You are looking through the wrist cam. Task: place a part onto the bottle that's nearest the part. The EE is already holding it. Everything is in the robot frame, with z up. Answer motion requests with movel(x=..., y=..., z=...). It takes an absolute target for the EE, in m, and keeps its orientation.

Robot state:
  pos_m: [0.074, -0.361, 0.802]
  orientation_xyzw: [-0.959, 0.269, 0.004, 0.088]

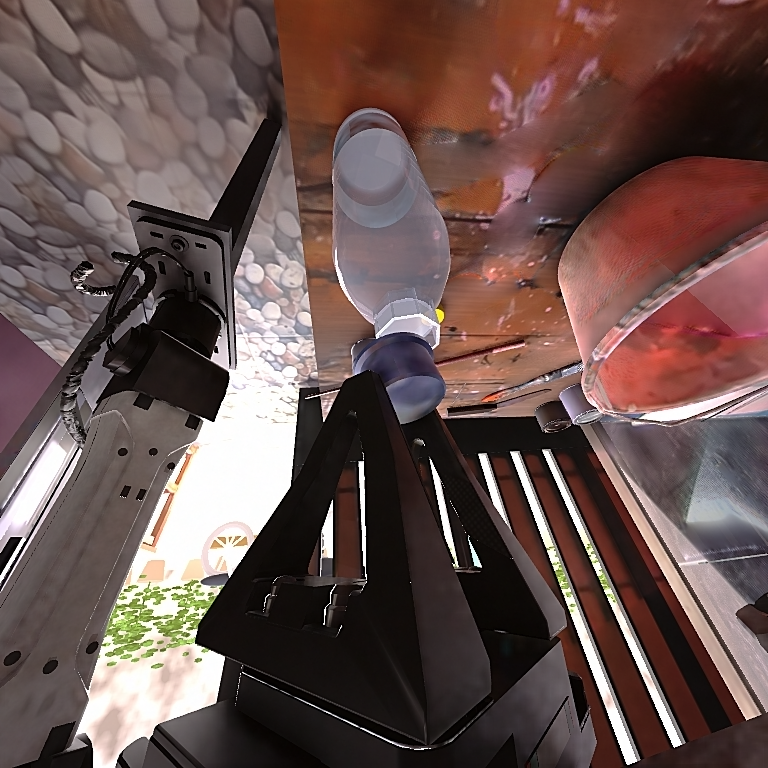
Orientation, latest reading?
[-0.959, 0.269, 0.004, 0.088]
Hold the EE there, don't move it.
movel(x=0.074, y=-0.361, z=0.802)
